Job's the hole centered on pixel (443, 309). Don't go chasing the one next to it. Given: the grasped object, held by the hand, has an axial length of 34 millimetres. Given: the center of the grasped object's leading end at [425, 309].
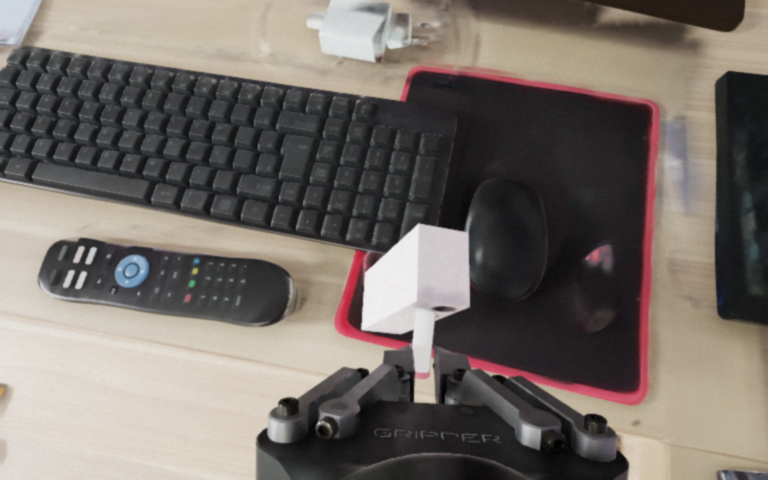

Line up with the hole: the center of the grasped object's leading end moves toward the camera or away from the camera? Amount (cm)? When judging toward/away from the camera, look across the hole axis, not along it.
Hard to tell from this view: probably between 0.0 cm and 1.0 cm away. A closer look or another angle would help.

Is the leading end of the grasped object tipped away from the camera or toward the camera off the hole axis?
Toward

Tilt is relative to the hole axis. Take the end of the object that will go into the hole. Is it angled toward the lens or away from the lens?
Toward the lens
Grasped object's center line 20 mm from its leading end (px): [421, 349]
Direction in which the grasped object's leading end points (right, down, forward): [0.11, -0.99, 0.10]
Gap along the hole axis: 0.2 cm
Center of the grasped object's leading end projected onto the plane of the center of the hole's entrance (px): [425, 305]
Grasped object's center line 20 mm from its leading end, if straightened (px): [425, 349]
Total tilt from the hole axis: 16°
